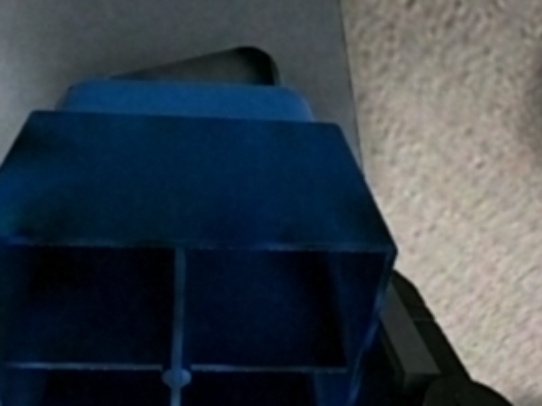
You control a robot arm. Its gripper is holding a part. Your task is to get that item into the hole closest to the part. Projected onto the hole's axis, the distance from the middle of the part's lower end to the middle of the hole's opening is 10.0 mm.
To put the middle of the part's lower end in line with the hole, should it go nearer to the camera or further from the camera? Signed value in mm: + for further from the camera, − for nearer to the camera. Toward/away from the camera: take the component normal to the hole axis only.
0
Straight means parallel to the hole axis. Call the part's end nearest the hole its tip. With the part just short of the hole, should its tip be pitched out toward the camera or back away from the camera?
Back away from the camera
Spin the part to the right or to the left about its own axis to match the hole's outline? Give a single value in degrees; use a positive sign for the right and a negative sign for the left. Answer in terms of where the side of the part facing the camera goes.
-16
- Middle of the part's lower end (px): [184, 188]
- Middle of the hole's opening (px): [185, 170]
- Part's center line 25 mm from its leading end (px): [181, 254]
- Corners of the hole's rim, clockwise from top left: [44, 92], [272, 39], [310, 239], [112, 281]
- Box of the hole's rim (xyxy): [44, 39, 310, 281]
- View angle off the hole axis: 27°
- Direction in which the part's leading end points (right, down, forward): [-0.01, -0.48, 0.88]
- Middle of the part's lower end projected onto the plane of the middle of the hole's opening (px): [185, 171]
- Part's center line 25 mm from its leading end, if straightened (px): [183, 243]
